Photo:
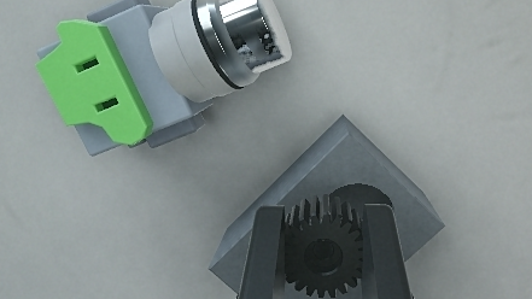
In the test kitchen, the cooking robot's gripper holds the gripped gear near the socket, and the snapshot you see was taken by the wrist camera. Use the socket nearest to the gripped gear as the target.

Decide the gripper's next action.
Tilt the gripped gear's rear end 2° away from the camera, pivoting on its leading end. Shift the gripped gear 10 mm right and 4 mm away from the camera. Then push it straight in.
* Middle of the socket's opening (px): x=357, y=220
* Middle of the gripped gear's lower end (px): x=323, y=232
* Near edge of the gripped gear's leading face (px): x=318, y=193
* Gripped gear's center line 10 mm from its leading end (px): x=323, y=253
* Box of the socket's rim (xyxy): [318, 183, 396, 256]
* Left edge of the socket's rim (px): x=318, y=224
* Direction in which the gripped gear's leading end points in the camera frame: [0.02, -0.11, 0.99]
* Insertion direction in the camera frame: [0.01, -0.16, 0.99]
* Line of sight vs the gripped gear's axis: 27°
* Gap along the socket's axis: 12 mm
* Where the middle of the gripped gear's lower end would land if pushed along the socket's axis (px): x=322, y=211
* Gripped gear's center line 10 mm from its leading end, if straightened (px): x=323, y=254
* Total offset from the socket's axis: 11 mm
